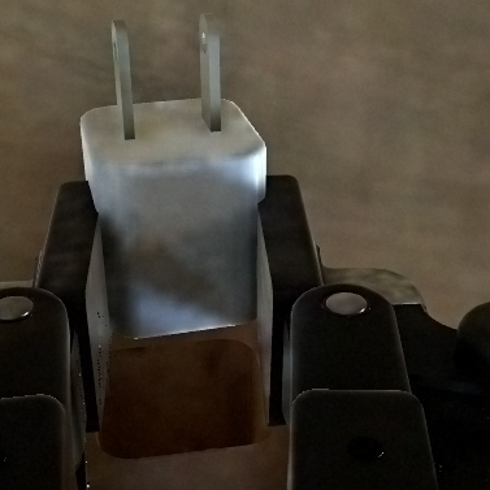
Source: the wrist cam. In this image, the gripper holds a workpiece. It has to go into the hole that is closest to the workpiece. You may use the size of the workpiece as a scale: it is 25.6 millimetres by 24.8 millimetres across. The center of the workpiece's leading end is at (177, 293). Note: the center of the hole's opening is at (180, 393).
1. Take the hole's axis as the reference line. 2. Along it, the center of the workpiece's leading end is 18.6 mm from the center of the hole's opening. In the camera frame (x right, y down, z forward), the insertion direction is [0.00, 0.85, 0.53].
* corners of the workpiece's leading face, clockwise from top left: (92, 265), (233, 248), (272, 323), (111, 346)
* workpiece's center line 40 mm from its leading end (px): (165, 48)
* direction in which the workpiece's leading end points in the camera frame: [0.01, 0.86, 0.52]
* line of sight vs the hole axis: 52 degrees
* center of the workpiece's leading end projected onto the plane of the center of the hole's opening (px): (181, 384)
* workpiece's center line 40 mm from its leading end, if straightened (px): (167, 49)
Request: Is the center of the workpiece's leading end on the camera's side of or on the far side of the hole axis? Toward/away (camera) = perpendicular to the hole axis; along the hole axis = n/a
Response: far side
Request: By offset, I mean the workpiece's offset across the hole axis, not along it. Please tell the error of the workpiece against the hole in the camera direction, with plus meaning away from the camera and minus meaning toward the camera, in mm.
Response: +2.6 mm
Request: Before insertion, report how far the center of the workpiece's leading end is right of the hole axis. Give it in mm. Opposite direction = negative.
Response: 0.2
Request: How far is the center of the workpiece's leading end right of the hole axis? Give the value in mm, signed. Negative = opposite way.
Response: 0.2
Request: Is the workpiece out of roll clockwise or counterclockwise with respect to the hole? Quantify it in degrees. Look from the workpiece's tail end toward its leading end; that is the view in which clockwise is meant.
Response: counterclockwise, 4 degrees
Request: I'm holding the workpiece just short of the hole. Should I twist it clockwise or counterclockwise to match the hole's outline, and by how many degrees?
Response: Clockwise, 4 degrees.
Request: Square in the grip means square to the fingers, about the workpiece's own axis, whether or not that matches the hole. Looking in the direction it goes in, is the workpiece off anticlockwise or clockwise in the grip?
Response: anticlockwise
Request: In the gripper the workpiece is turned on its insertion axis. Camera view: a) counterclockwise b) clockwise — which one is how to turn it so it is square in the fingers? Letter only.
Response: b
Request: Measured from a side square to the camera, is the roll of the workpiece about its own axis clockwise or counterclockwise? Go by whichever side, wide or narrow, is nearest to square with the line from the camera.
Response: counterclockwise
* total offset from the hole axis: 2.6 mm
